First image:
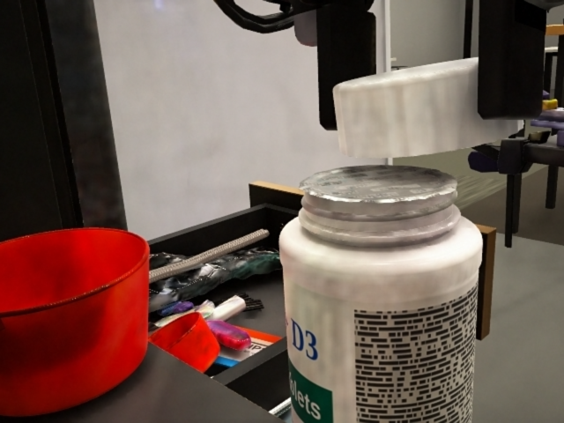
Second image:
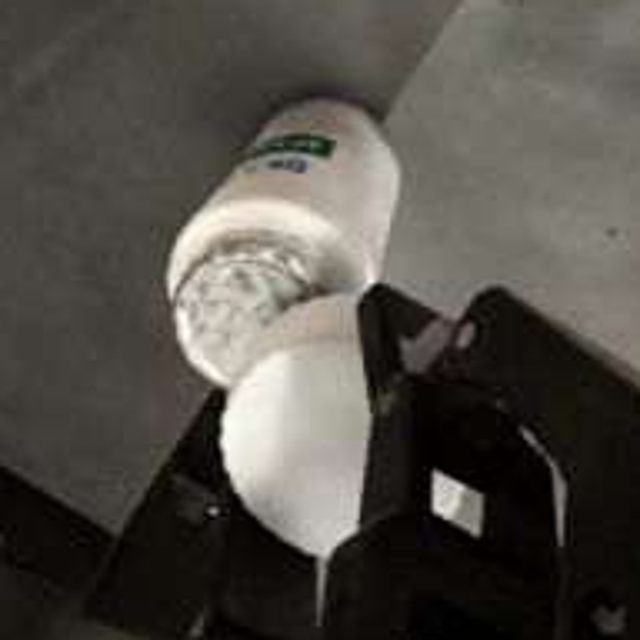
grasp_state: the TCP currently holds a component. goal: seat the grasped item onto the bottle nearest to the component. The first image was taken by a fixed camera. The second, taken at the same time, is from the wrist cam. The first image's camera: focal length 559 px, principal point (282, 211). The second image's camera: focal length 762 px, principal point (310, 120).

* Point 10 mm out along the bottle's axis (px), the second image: (241, 352)
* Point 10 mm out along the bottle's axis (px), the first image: (377, 141)
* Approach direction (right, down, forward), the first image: [0.06, 0.95, 0.29]
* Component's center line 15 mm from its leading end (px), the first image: (422, 85)
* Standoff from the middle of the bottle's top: 6 mm
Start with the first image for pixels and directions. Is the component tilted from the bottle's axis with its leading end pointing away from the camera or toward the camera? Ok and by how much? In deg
Toward, 0.7°
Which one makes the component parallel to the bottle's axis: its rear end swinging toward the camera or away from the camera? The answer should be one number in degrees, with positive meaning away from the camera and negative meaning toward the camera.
-0.7
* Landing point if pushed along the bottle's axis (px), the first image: (427, 159)
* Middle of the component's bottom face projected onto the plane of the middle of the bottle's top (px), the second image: (356, 384)
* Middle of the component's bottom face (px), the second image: (353, 402)
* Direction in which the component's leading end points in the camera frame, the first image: [0.18, 0.95, 0.25]
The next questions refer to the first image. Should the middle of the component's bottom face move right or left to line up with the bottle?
Left
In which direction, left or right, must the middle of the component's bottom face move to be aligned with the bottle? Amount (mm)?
Left, 14 mm
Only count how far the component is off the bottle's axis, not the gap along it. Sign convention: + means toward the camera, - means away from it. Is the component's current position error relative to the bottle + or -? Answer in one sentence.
The error is -.
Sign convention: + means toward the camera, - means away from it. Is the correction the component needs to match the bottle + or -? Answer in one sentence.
The correction is +.
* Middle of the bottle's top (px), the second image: (253, 327)
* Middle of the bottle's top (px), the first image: (377, 179)
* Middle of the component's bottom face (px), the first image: (428, 137)
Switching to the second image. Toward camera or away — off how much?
5 mm away from the camera.
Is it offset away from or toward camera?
Away
